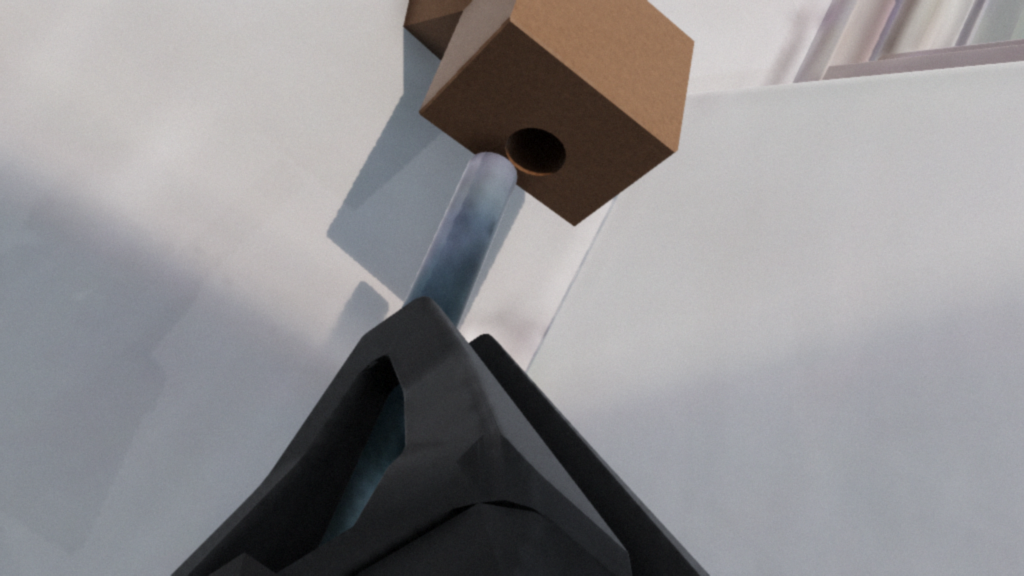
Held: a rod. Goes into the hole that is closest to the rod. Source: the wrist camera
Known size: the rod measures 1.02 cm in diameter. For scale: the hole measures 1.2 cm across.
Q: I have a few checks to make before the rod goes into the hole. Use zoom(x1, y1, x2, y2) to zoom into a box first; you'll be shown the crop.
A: zoom(370, 90, 570, 290)
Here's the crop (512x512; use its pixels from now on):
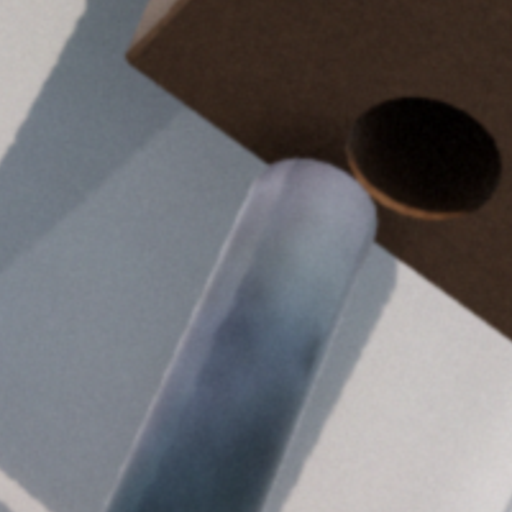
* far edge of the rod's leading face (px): (304, 246)
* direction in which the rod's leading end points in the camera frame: [0.28, -0.74, 0.61]

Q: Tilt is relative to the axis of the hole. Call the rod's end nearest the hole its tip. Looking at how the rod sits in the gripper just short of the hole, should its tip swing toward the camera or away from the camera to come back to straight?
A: Its tip should swing 2° away from the camera.

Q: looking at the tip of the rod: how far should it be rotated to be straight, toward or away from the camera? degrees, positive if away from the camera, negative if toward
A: +2°
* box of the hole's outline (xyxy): [346, 97, 502, 219]
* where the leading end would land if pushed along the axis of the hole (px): (324, 182)
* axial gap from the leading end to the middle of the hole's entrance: 2.4 mm
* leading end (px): (317, 202)

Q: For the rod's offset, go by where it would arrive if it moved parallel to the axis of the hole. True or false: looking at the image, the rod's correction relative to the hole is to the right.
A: True

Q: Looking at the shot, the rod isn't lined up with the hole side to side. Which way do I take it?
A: Right

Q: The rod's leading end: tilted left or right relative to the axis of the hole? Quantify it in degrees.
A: right, 3°
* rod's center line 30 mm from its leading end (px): (193, 488)
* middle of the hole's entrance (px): (424, 159)
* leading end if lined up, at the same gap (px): (417, 180)

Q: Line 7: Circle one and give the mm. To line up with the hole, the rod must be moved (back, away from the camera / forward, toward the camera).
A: Forward, toward the camera, 5.4 mm

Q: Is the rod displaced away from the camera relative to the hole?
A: Yes
